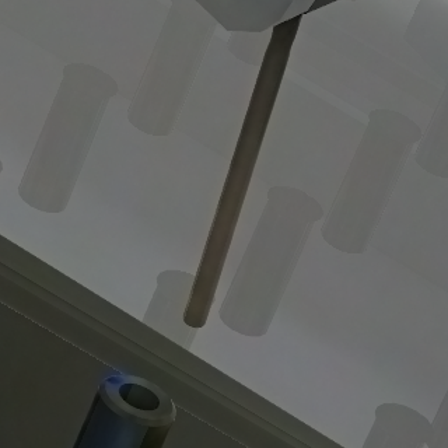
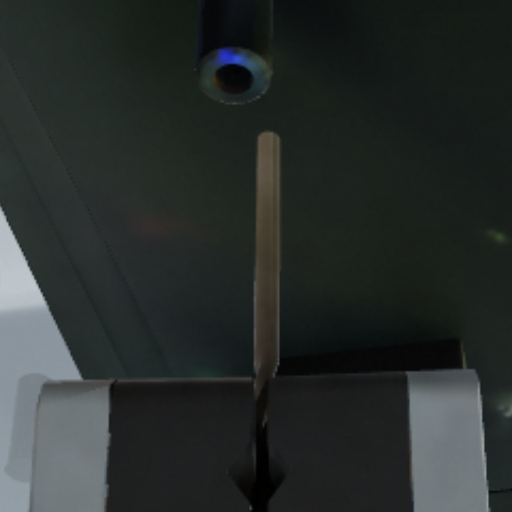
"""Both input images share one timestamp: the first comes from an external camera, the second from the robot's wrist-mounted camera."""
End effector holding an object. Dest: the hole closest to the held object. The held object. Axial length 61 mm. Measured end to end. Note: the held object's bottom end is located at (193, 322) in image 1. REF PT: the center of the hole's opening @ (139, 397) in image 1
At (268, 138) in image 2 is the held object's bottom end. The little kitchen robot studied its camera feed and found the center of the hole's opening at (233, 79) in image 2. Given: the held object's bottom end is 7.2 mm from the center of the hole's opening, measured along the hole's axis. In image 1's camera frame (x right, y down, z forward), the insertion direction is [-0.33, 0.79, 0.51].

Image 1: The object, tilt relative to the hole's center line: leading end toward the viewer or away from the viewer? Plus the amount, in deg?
Toward, 3 degrees
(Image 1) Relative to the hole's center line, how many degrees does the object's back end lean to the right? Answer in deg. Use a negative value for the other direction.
-5
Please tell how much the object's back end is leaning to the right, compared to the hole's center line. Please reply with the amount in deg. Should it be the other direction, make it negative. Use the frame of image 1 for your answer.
-5
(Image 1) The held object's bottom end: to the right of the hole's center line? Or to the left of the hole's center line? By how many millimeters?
Right, 1.7 mm
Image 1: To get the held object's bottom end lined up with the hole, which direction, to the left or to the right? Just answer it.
Left
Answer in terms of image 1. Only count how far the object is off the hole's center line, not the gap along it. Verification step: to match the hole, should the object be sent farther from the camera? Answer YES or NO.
NO
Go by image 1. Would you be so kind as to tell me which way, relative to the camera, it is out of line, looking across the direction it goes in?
Away from the camera
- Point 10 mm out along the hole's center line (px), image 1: (179, 303)
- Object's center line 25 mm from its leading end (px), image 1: (274, 63)
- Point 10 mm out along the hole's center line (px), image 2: (231, 159)
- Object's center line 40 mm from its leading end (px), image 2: (265, 492)
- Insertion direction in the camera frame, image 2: [-0.02, -0.79, 0.61]
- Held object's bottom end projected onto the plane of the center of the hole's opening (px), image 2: (269, 81)
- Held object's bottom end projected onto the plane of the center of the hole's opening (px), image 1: (164, 389)
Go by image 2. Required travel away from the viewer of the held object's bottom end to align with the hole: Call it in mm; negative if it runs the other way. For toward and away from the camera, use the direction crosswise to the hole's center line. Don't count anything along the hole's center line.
-0.2
